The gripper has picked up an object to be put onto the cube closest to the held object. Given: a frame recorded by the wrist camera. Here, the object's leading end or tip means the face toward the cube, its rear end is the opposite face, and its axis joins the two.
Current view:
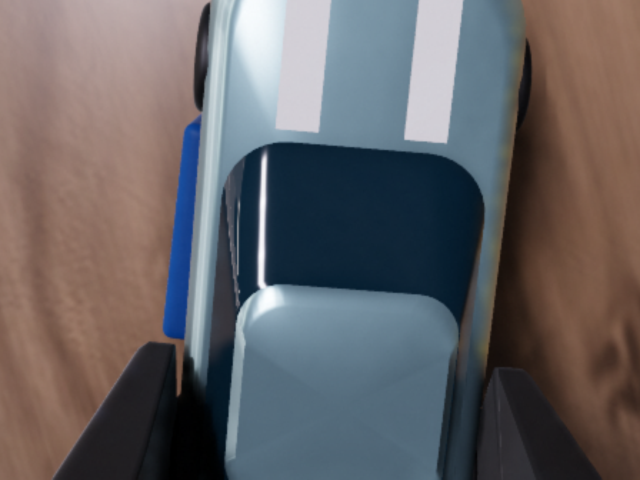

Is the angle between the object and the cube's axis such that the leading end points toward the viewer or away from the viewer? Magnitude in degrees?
Toward, 1 degree

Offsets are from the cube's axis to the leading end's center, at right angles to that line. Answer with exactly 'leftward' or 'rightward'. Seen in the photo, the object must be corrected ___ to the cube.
leftward

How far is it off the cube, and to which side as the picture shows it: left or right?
6.3 mm to the right

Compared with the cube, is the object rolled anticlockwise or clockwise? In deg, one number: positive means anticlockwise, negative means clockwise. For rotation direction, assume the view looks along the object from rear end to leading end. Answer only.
1

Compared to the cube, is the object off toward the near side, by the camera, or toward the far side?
Toward the near side, 1.4 mm.
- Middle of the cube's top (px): (281, 247)
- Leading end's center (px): (338, 251)
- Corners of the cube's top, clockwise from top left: (179, 121), (409, 149), (381, 371), (157, 343)
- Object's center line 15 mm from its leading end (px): (345, 305)
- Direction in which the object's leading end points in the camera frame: [-0.04, -0.14, 0.99]
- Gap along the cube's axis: 0.25 cm
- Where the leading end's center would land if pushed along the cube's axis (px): (338, 245)
